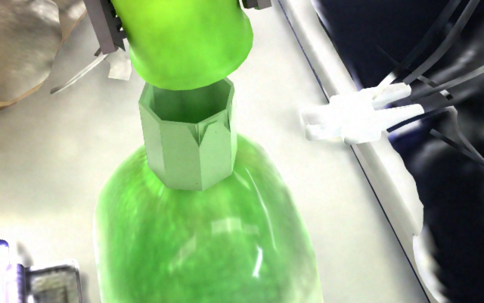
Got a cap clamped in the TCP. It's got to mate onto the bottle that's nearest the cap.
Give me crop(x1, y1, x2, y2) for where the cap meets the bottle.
crop(140, 0, 320, 180)
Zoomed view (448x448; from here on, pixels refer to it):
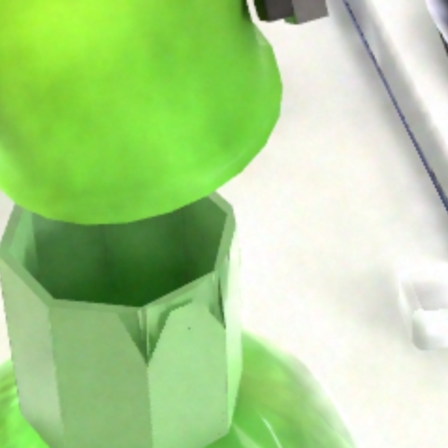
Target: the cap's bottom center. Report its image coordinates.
(130, 114)
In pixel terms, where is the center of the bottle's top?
(118, 232)
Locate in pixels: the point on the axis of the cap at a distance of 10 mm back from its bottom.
(112, 50)
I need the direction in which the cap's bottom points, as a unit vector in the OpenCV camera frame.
[0.15, 0.62, 0.77]
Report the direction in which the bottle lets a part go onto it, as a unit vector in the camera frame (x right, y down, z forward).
[0.02, 0.70, 0.72]
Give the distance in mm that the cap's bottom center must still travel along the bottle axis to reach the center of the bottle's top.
17.3 mm
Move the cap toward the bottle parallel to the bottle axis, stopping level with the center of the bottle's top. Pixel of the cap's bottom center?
(139, 224)
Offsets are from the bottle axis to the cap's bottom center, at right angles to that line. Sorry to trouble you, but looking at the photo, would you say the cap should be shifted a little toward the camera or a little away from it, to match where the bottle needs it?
toward
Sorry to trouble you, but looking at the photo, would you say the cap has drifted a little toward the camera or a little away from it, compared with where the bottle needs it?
away
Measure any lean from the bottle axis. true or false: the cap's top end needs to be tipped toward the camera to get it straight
false
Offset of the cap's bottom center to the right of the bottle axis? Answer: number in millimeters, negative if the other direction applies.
+2.7
